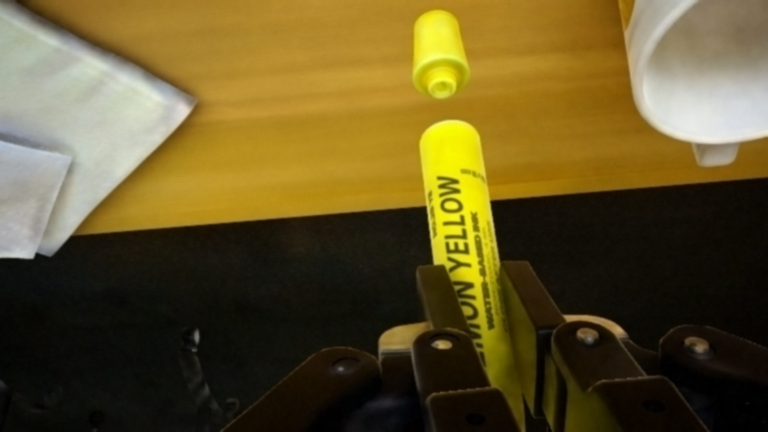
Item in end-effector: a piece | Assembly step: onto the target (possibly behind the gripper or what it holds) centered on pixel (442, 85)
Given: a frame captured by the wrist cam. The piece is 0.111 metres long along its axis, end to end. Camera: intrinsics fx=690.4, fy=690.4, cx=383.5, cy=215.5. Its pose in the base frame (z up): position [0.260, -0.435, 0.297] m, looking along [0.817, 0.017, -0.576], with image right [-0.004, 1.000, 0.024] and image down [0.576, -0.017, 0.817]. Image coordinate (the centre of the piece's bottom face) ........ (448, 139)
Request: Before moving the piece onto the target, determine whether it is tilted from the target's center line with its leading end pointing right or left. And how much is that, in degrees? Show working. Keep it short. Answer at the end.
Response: Leading end at (448, 139)
50 mm back along its center line: (469, 281)
If it were straight, that would be at (463, 282)
The difference has a component of 5.8 px right
At about 3.83 px/mm, that's 5.8 / 3.83 = 1.5 mm
Its tail end leans asin(1.5 / 50) = 2° that way, so its leading end points left
Answer: Left, 2°
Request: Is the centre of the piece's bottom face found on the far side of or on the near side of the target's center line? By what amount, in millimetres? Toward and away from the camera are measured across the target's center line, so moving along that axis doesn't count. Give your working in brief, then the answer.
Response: Leading end at (448, 139), target at (442, 85)
Gap along the axis ≈ 21.5 mm
Pushed straight on, it lands at (443, 89)
Its miss has a component of 3.7 px to the far side
Scale that way ≈ 2.25 px/mm
Offset = 3.7 / 2.25 = 1.6 mm
Answer: Far side, 1.6 mm
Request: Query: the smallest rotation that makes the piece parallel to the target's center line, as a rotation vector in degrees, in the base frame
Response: [2, 1, 0]
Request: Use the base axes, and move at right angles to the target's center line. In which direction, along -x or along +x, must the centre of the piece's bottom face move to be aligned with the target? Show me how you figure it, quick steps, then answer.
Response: Move right ≈ -0.5 mm, along [-0.15, 0.99, 0.00]
Move to the far side ≈ -1.6 mm, along [0.99, 0.15, 0.00]
x: -0.5 × -0.15 + -1.6 × 0.99 = -1.5 mm
Answer: -x
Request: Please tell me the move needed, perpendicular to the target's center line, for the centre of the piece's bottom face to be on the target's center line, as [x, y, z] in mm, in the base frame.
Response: [-1.6, -0.7, 0.0]
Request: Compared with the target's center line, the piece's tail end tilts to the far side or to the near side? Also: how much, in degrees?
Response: 0°
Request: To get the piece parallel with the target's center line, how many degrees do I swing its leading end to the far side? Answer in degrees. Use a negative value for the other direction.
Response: 0
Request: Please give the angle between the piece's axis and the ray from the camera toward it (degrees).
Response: 48°
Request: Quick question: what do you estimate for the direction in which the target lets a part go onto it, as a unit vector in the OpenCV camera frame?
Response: [-0.02, -0.82, 0.58]
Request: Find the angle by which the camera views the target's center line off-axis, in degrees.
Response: 45°
